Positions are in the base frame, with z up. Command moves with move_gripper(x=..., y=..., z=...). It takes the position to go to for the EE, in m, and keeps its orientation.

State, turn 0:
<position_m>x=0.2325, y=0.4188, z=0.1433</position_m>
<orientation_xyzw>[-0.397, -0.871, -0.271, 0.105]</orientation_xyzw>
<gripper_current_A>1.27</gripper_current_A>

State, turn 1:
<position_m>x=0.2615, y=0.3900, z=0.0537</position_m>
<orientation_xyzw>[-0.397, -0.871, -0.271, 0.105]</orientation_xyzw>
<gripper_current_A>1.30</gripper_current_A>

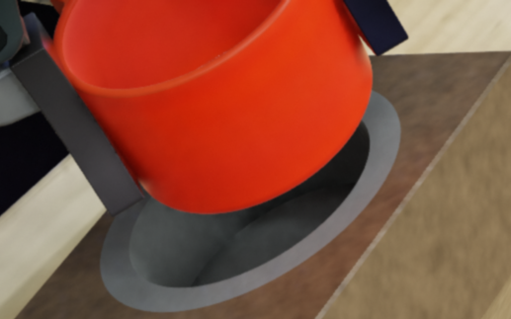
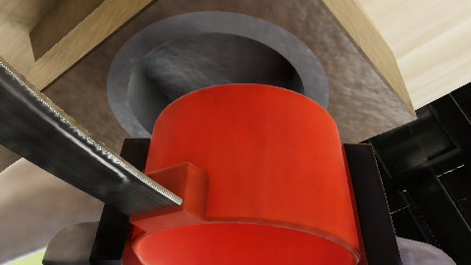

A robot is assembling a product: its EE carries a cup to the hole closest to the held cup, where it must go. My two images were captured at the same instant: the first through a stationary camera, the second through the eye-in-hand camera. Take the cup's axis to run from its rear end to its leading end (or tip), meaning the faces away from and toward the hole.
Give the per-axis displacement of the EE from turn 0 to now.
x=0.0290, y=-0.0288, z=-0.0896
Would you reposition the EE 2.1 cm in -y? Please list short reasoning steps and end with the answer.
Now at x=0.2615, y=0.3900, z=0.0537
Move by x=0.0000, y=-0.0210, z=0.0000
x: 0.2615 + 0.0000 = 0.2615
y: 0.3900 - 0.0210 = 0.3690
z: 0.0537 + 0.0000 = 0.0537
So: move_gripper(x=0.2615, y=0.3690, z=0.0537)
